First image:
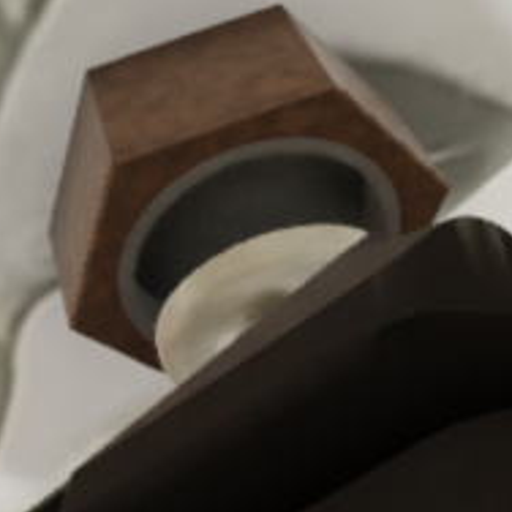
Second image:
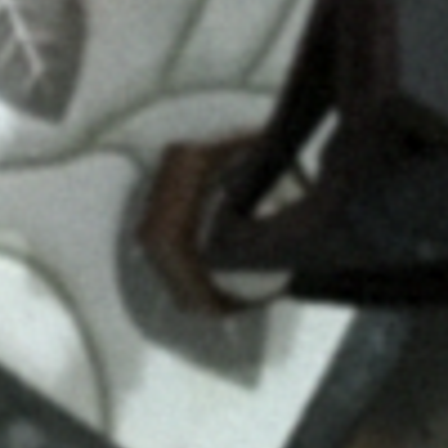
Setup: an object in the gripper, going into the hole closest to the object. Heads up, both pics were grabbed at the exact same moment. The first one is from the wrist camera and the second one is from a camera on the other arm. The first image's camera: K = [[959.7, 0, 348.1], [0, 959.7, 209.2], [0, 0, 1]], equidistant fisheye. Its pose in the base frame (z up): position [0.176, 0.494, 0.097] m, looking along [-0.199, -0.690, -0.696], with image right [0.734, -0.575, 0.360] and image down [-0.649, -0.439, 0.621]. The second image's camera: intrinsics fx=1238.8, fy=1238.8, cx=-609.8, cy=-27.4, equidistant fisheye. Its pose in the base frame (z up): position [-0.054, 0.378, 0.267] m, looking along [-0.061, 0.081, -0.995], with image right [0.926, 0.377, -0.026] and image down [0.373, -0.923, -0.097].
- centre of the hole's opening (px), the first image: [264, 260]
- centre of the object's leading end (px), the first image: [277, 305]
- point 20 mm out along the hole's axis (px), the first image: [322, 386]
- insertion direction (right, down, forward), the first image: [-0.36, -0.62, 0.70]
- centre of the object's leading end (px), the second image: [254, 232]
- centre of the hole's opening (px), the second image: [253, 222]
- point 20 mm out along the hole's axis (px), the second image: [304, 229]
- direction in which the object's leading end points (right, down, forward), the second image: [0.16, 0.04, 0.99]
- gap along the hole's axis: 0.4 cm
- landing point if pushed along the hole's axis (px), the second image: [243, 231]
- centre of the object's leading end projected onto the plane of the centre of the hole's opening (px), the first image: [266, 280]

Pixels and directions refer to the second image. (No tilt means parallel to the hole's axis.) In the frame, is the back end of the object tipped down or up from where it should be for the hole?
down

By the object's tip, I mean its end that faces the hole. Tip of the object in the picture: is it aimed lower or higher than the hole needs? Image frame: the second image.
higher

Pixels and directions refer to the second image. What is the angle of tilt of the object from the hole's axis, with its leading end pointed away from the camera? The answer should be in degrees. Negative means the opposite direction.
7

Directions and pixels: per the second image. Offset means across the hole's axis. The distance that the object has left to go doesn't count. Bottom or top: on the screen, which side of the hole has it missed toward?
bottom

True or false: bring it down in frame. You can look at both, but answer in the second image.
False

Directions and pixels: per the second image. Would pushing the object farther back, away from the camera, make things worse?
No
